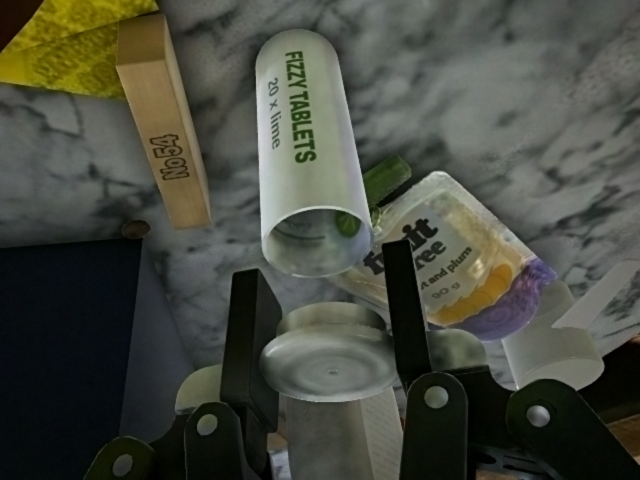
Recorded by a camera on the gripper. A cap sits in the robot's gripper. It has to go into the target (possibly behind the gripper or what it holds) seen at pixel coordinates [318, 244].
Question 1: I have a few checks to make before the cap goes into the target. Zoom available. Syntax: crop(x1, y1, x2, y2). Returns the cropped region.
crop(170, 180, 440, 450)
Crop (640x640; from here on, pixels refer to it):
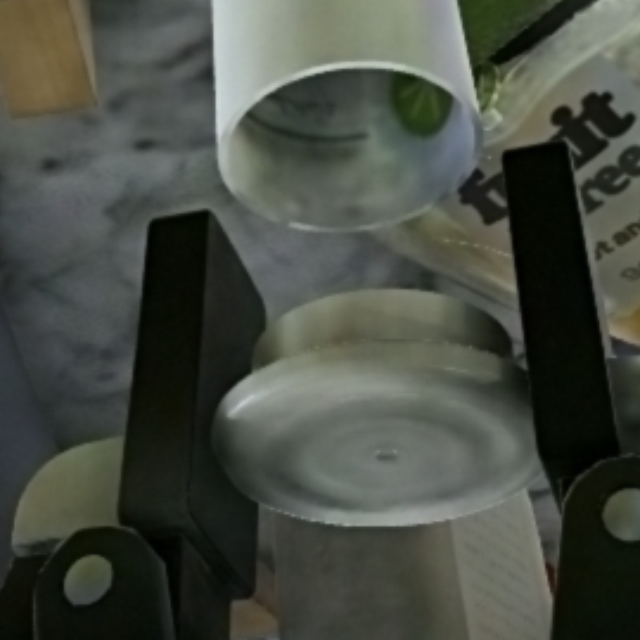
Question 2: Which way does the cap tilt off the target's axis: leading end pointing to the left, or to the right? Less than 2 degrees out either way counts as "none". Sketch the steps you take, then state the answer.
Leading end at (382, 360)
10 mm back along its center line: (386, 447)
If it were straight, that would be at (393, 446)
The difference has a component of 7.4 px to the left
At about 9.95 px/mm, that's 7.4 / 9.95 = 0.7 mm
Its back end leans asin(0.7 / 10) = 4° that way, so its leading end points to the right
So: right
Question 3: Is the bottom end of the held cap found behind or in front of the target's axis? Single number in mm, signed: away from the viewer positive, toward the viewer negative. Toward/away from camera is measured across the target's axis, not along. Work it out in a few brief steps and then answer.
Leading end at (382, 360), target at (351, 152)
Gap along the axis ≈ 22.9 mm
Pushed straight in, it lands at (361, 189)
Its miss has a component of 38.1 px away from the viewer
Scale that way ≈ 5.5 px/mm
Offset = 38.1 / 5.5 = 6.9 mm
So: +6.9
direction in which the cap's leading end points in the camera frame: [-0.02, -0.77, 0.63]
